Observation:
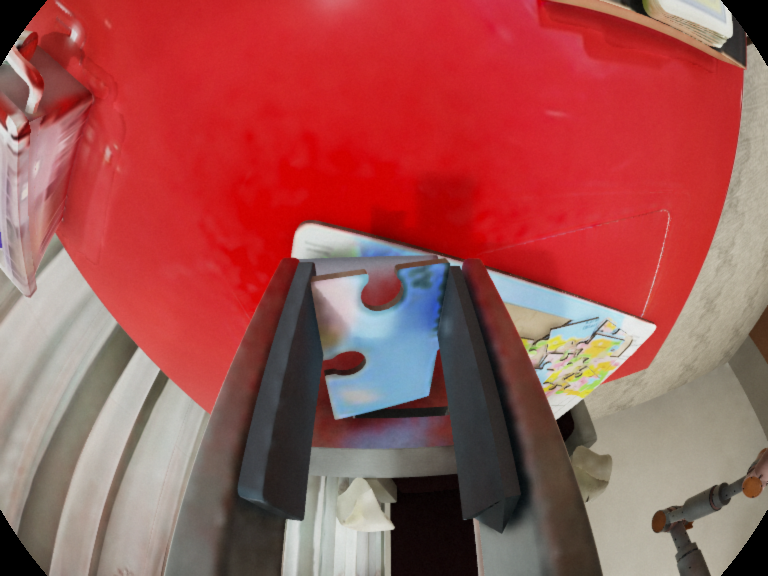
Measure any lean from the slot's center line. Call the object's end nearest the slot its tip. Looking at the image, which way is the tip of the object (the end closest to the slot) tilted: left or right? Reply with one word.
left
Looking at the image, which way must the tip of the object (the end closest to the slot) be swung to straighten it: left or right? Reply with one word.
right
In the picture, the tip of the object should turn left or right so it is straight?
right
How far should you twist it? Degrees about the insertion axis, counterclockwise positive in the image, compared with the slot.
-16
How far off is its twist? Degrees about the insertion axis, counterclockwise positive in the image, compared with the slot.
+16
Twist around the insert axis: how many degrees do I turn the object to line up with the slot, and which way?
16°, clockwise
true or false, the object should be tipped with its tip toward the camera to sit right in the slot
false
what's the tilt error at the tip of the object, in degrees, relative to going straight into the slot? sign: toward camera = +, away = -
+4°
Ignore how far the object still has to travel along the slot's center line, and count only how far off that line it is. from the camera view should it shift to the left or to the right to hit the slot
to the right
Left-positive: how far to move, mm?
-6.2 mm
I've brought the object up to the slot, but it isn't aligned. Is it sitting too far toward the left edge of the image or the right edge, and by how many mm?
The left edge, 6.2 mm
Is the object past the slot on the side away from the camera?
No
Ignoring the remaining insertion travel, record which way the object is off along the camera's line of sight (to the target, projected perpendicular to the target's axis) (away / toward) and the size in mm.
Toward, 1.6 mm
